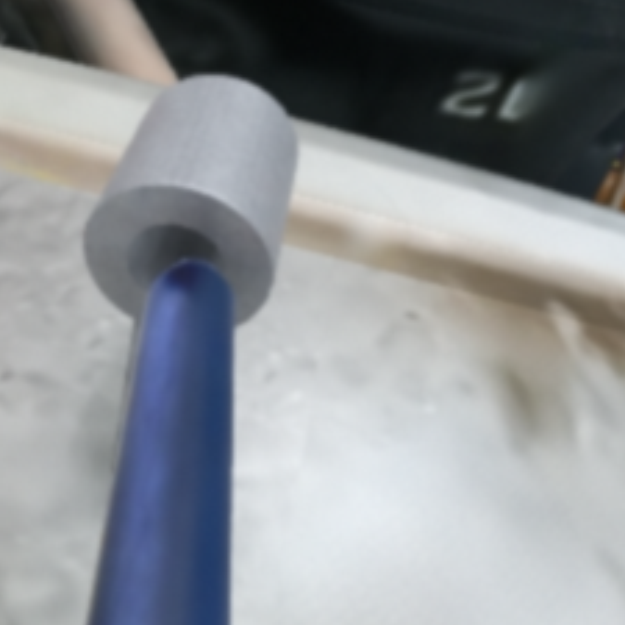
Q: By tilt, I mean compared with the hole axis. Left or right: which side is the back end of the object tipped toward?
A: Right
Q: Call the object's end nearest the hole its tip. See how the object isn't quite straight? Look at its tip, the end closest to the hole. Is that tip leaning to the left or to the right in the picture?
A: Left
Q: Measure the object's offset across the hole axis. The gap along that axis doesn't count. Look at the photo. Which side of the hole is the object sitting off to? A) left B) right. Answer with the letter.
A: B
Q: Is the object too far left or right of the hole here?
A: right
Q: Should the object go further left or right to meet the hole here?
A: left
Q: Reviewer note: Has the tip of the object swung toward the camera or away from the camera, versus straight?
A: The tip has swung 4° away from the camera.
